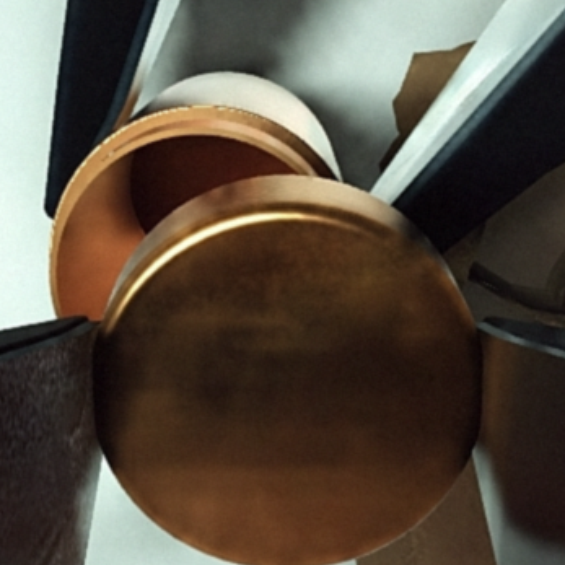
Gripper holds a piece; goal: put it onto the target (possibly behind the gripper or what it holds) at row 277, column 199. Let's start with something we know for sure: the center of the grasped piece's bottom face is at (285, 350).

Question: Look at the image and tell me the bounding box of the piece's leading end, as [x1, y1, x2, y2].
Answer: [104, 175, 466, 513]

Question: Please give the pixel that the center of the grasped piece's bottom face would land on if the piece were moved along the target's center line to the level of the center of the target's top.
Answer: (284, 318)

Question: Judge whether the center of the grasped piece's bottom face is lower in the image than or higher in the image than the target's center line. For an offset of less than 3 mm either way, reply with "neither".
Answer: Lower

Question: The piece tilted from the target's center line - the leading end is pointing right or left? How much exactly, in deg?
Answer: Left, 0.8 degrees

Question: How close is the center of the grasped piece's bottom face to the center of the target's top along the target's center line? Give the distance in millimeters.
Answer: Unclear when looking along the axis: about 3 to 16 mm. A look from the side would settle it.

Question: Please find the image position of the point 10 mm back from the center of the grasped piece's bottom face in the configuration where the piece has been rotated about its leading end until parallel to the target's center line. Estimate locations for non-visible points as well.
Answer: (286, 386)

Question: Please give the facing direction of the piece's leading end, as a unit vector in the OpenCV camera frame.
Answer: [0.00, -0.24, 0.97]

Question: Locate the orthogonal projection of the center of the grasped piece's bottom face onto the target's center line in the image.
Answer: (191, 306)

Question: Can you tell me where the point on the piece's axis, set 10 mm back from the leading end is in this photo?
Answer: (287, 396)

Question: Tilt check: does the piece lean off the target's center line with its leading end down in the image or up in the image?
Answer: Up

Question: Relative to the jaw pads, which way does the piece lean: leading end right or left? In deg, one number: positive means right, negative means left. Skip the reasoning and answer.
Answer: -0.2

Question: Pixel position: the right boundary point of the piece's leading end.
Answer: (467, 350)

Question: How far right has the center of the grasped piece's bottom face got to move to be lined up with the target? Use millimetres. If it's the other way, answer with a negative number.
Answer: -8.6

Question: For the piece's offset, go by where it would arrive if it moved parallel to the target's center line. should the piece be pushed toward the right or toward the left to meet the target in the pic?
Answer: toward the left

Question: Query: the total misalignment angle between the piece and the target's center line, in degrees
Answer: 5.0 degrees
